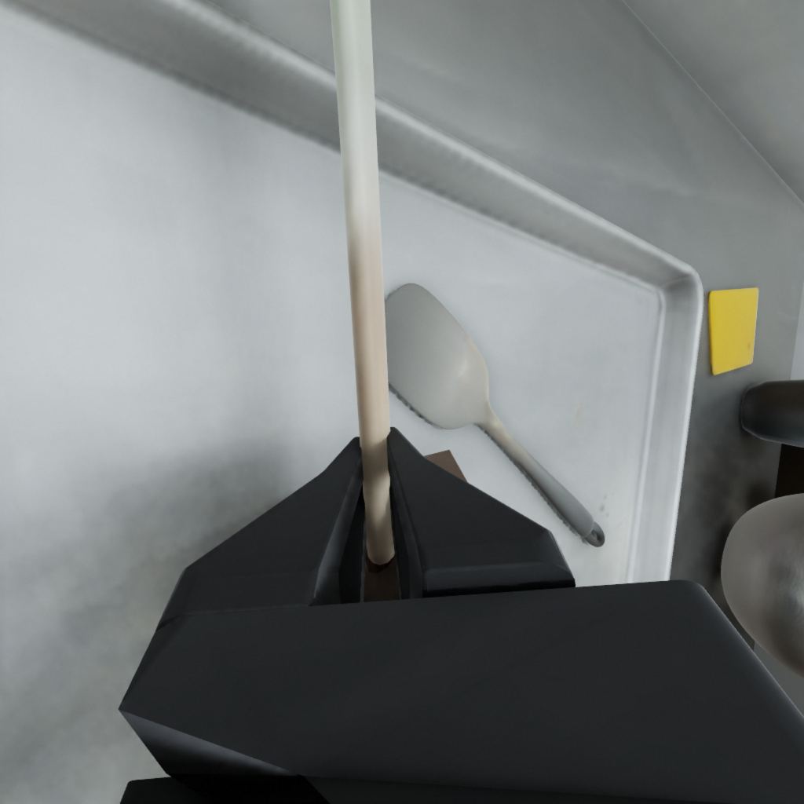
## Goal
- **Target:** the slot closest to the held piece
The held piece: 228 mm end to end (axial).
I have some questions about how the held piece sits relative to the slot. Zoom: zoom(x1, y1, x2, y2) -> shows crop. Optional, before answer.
zoom(130, 310, 570, 750)
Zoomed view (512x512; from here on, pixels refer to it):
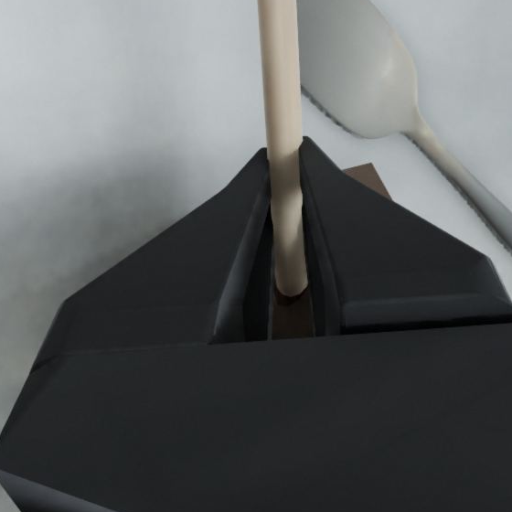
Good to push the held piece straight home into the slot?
No. Tilt the held piece's back end 11° left, pivoting on its leading end. Shift the held piece 5.2 mm away from the camera. Then guide it straight in.
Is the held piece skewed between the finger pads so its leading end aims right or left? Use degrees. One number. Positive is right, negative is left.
0
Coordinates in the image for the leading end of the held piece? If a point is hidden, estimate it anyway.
(292,281)
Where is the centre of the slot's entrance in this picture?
(291,274)
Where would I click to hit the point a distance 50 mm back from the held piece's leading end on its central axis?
(282,102)
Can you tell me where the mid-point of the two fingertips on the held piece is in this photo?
(285,161)
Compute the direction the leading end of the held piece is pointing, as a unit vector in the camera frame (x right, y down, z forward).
[0.04, 0.97, 0.25]
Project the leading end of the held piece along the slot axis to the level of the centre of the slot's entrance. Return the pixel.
(293,285)
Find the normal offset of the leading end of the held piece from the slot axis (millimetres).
5.2 mm
